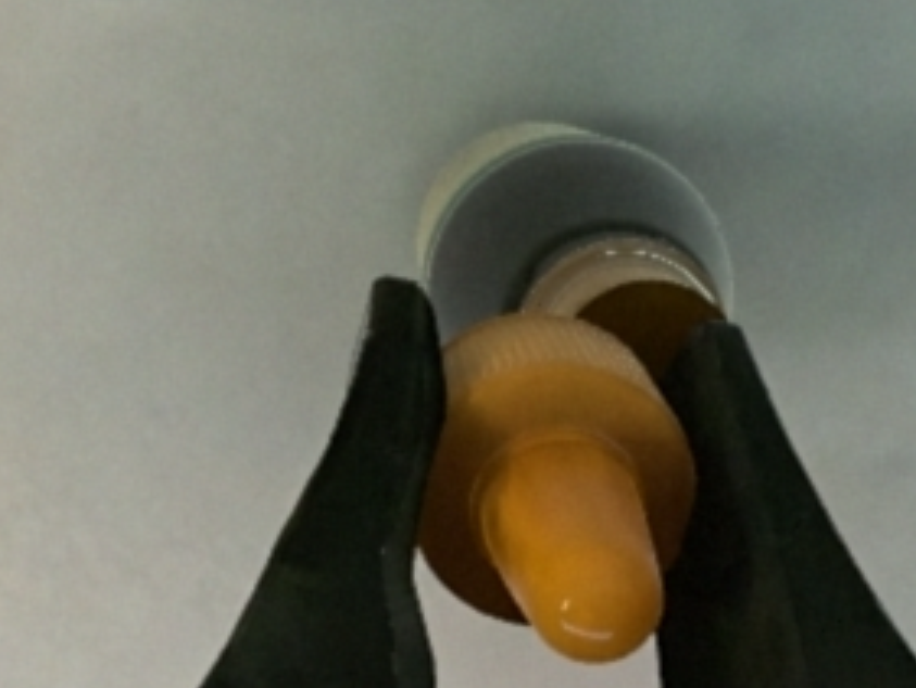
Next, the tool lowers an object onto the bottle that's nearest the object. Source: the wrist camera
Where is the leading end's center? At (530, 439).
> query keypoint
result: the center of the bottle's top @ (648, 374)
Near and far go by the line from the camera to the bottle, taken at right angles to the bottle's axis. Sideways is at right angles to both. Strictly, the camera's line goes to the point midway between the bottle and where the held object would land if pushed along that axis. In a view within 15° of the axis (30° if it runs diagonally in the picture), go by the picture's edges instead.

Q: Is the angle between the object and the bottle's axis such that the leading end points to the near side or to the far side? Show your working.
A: If it were straight, the object would be seen about 16° from end-on
It's seen about 22° from end-on
Its back end leans 22 - 16 = 6° to the far side, so its leading end points to the near side
So: near side

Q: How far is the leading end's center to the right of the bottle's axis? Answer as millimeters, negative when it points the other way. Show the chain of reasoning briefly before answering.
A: Leading end at (530, 439), bottle at (648, 374)
Gap along the axis ≈ 19.4 mm
Pushed straight on, it lands at (515, 400)
Its miss has a component of 127.6 px left
Scale that way ≈ 7.72 px/mm
Offset = 127.6 / 7.72 = 16.5 mm
So: -16.5

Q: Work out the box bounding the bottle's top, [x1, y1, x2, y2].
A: [552, 279, 742, 465]

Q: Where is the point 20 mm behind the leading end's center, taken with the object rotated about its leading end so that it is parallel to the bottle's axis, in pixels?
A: (549, 491)
